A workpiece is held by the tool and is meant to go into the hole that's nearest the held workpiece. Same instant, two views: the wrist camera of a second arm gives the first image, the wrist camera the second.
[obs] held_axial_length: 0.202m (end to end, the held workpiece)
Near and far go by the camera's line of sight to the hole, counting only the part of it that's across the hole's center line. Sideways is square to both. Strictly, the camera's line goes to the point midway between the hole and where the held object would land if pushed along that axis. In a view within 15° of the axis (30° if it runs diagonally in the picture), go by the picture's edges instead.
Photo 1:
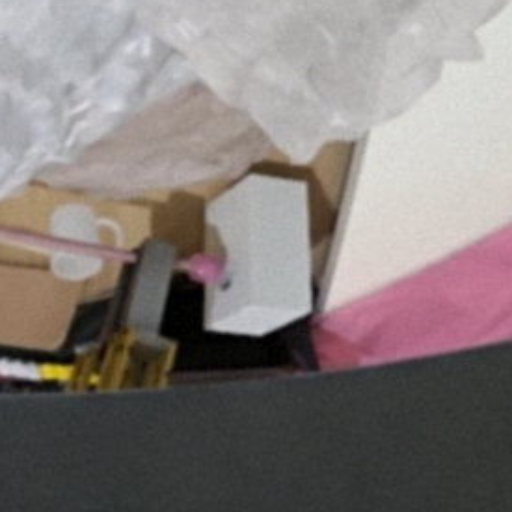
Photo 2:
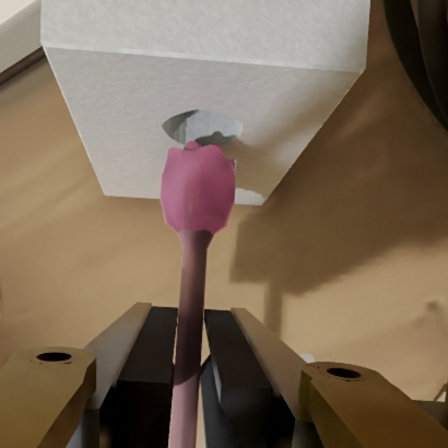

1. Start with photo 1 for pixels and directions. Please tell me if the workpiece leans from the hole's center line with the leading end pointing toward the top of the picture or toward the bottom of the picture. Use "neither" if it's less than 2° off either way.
neither
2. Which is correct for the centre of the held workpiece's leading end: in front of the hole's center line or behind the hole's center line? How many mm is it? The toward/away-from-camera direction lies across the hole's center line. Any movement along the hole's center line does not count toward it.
Behind, 1.1 mm
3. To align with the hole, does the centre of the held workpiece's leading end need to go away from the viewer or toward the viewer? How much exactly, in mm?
Toward, 1.1 mm
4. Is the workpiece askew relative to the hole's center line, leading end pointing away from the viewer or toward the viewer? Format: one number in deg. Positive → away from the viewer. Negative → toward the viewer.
+1
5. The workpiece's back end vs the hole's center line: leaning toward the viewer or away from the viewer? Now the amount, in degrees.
Toward, 1°
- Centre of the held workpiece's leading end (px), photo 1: (220,270)
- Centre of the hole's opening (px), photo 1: (225,276)
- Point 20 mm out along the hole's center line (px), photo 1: (198,272)
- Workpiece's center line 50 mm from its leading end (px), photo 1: (153,260)
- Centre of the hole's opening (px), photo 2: (202,130)
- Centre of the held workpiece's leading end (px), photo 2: (201,150)
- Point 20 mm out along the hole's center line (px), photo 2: (199,208)
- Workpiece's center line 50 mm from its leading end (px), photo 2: (189,336)
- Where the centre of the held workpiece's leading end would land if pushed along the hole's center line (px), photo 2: (201,135)
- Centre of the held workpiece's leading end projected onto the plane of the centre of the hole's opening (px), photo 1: (225,271)
